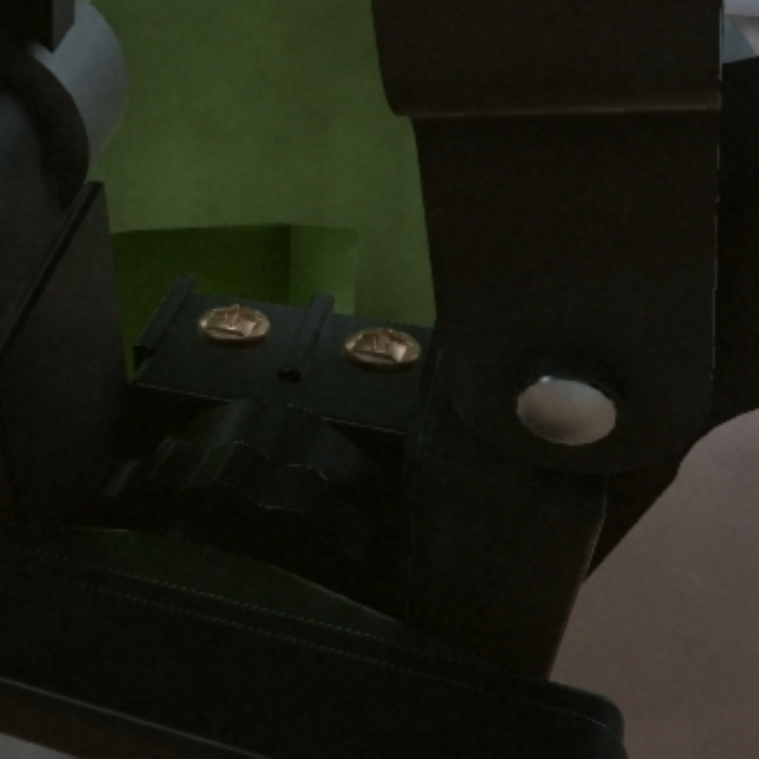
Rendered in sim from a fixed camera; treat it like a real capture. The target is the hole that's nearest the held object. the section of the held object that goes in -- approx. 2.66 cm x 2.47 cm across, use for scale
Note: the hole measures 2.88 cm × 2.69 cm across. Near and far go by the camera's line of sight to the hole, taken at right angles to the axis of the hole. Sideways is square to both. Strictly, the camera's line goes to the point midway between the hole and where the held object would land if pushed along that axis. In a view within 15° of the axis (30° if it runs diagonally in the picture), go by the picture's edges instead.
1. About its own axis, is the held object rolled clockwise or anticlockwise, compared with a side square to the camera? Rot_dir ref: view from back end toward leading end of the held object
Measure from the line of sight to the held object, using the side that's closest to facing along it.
Anticlockwise
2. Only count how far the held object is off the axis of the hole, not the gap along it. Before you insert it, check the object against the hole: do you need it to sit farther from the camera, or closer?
Closer
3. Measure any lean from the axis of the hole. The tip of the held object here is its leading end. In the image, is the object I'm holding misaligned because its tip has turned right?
Yes
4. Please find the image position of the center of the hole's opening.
(205, 354)
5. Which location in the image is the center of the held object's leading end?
(318, 399)
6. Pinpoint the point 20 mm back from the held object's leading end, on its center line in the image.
(265, 528)
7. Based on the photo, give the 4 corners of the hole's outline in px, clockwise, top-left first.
(58, 233), (358, 219), (345, 469), (63, 478)
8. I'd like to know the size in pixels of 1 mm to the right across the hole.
10.1
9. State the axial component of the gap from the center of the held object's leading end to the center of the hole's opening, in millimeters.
10
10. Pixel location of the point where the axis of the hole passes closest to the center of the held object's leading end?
(223, 394)
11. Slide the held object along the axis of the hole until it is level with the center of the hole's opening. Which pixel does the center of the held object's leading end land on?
(293, 359)
